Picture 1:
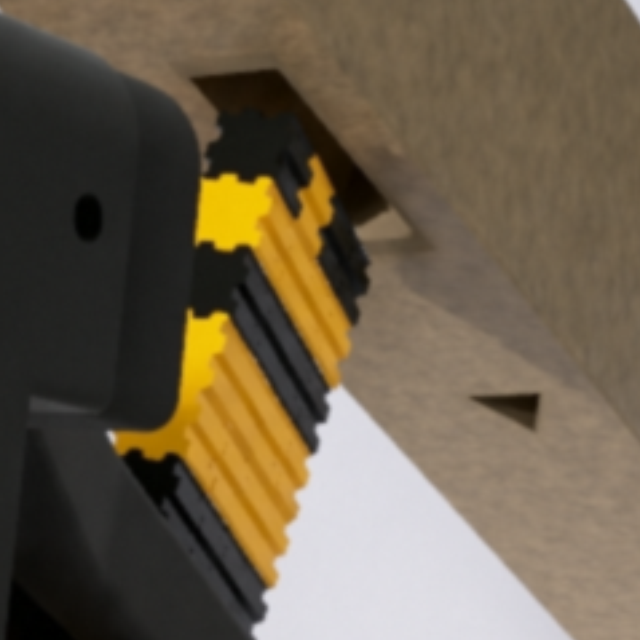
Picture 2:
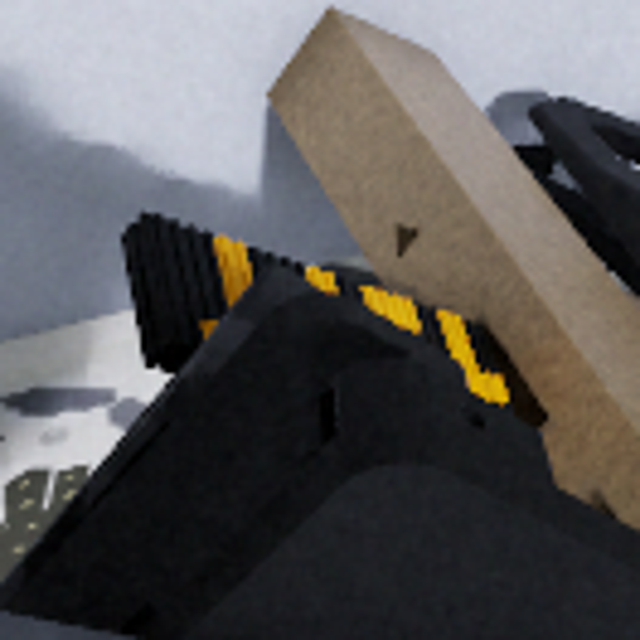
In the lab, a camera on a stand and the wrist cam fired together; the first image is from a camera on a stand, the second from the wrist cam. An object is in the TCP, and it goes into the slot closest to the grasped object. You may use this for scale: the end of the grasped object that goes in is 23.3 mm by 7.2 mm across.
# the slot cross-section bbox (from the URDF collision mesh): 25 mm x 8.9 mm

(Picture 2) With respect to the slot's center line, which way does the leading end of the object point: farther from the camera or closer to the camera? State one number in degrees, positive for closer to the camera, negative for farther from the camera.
-1

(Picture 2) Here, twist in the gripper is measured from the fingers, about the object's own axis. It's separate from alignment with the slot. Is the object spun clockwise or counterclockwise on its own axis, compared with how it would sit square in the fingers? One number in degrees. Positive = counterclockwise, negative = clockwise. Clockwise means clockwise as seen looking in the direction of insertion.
-10
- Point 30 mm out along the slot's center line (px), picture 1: (213, 465)

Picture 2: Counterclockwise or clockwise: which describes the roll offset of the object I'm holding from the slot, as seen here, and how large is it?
Clockwise, 13°.

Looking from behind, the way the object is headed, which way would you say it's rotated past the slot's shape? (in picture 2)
Clockwise.
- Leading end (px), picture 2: (489, 386)

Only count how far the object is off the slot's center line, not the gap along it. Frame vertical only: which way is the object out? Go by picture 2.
Toward the bottom

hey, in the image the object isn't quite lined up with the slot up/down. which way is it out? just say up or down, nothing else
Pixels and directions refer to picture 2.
down
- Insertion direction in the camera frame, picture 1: [0.22, -0.87, 0.43]

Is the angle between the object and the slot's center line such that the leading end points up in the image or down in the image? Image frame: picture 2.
Down

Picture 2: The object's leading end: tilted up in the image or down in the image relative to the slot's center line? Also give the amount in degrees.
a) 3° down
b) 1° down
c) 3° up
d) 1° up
a
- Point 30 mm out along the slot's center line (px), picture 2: (384, 359)
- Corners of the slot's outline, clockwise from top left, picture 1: (187, 77), (278, 68), (416, 236), (330, 242)
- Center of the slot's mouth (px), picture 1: (305, 159)
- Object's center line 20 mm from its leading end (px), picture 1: (232, 389)
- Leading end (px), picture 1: (299, 184)
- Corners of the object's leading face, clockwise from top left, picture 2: (458, 343), (484, 323), (523, 432), (495, 451)
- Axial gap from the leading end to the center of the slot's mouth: 2.9 mm
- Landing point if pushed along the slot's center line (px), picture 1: (308, 155)
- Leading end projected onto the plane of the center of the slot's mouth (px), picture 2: (500, 388)
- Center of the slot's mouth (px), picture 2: (501, 384)

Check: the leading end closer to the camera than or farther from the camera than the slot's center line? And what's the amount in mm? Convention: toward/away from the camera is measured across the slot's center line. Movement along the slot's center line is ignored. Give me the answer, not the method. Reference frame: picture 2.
0.0 mm

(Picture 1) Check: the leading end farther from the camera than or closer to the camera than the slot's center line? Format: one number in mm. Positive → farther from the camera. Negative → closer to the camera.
-0.7
